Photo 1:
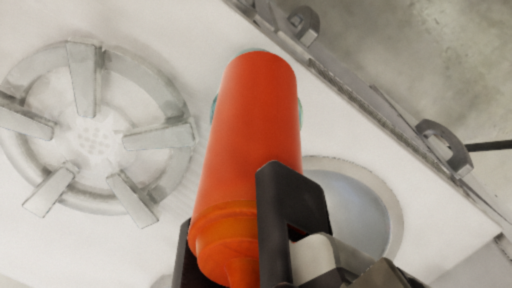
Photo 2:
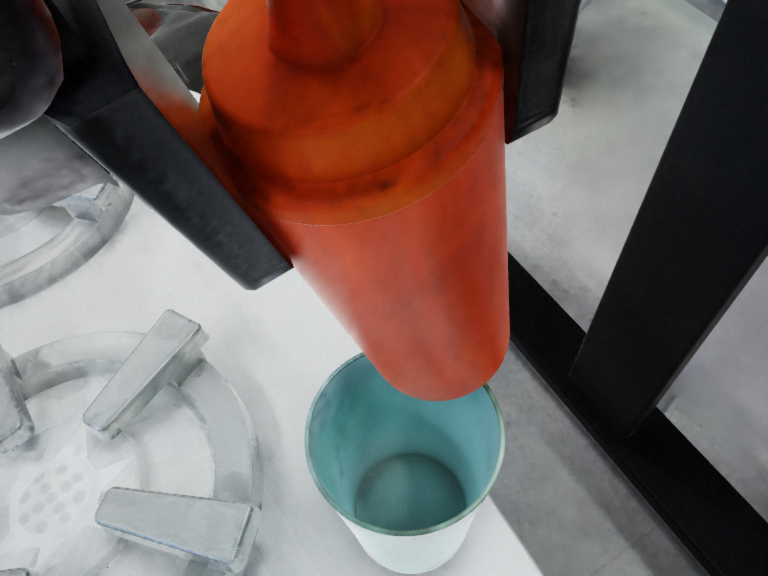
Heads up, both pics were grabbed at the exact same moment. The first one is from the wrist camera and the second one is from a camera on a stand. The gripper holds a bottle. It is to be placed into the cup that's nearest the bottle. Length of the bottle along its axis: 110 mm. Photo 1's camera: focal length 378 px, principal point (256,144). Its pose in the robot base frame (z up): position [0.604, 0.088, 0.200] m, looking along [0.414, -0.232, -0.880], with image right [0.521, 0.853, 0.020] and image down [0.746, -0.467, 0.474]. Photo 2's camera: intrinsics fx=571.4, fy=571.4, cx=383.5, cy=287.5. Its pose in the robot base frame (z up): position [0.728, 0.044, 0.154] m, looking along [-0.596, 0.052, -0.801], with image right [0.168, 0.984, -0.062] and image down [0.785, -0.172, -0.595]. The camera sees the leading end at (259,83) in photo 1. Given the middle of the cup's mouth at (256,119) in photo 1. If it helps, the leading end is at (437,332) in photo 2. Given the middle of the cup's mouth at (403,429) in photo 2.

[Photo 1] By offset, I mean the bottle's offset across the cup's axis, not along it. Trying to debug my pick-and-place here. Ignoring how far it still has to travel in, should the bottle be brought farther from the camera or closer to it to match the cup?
Farther

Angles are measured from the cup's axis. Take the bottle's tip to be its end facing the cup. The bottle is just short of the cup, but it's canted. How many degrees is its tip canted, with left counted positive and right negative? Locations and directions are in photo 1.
-5°

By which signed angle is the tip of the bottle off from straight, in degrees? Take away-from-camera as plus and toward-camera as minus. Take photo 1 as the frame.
-14°

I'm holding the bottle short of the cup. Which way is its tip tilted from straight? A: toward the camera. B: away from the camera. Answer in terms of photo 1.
A

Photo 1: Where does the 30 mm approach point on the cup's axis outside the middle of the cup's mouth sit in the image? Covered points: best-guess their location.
(258,148)

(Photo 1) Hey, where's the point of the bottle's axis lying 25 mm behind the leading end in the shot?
(256,118)

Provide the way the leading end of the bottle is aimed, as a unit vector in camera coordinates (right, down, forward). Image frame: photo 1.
[0.05, -0.67, 0.74]

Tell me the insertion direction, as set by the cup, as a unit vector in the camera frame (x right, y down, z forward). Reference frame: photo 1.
[-0.02, -0.47, 0.88]

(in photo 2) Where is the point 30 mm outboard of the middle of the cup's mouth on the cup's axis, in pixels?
(398,367)

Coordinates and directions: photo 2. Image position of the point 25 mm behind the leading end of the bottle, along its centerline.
(422,291)

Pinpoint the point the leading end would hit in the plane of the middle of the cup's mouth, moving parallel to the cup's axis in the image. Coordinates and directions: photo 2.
(437,352)

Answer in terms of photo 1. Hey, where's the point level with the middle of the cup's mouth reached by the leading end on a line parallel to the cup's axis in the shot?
(258,77)

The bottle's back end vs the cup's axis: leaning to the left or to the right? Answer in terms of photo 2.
Left
